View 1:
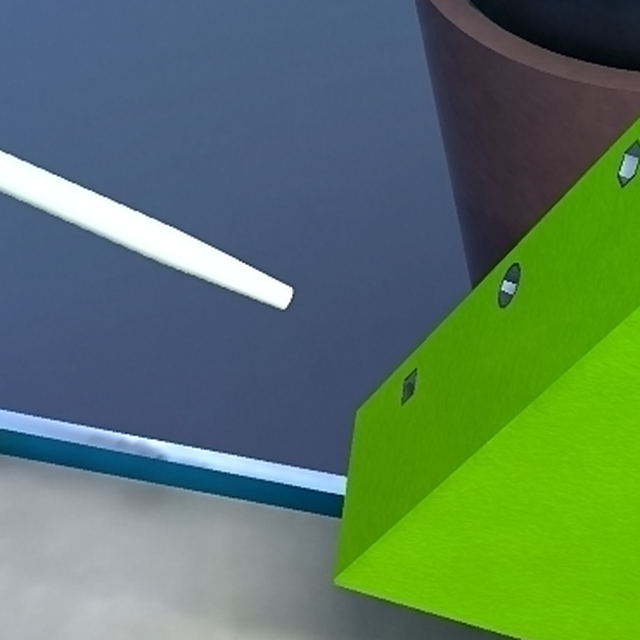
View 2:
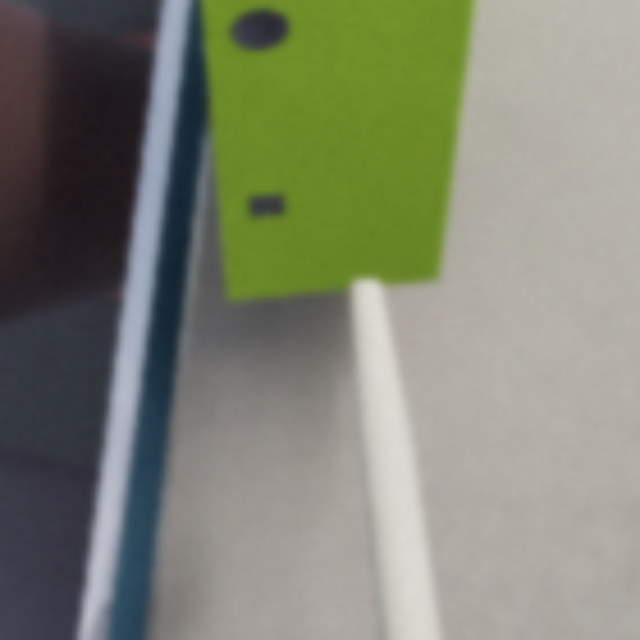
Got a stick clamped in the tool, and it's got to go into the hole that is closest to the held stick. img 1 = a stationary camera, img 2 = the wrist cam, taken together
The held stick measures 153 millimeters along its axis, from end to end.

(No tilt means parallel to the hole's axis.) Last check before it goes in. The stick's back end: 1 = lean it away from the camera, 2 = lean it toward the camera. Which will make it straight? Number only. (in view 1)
1
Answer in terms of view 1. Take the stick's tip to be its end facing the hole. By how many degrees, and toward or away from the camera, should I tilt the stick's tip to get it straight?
4 degrees, toward the camera.
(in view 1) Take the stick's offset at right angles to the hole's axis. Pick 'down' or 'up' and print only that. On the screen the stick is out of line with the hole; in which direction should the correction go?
up
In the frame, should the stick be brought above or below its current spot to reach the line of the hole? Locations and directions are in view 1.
Above
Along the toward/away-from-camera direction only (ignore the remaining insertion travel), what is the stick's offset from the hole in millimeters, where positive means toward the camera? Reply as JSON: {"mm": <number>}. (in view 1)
{"mm": -2.9}
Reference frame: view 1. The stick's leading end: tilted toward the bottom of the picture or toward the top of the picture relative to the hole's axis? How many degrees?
6 deg down
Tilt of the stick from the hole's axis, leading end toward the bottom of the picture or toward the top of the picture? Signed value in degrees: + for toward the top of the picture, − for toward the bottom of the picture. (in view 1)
-6
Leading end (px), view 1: (289, 299)
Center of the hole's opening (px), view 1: (509, 285)
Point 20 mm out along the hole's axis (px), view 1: (374, 240)
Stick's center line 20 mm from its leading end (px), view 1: (157, 240)
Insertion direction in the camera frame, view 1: [0.92, 0.30, 0.24]
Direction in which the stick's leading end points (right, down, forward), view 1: [0.87, 0.38, 0.30]
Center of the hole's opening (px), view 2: (259, 30)
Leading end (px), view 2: (364, 285)
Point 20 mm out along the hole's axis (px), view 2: (278, 178)
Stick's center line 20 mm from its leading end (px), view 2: (388, 465)
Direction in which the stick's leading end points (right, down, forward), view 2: [-0.04, -0.65, 0.76]
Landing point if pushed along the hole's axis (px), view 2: (328, 75)
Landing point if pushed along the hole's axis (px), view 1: (476, 361)
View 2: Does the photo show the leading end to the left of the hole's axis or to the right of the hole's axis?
Right
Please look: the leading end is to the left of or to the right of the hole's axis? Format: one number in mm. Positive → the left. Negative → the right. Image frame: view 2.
-6.8
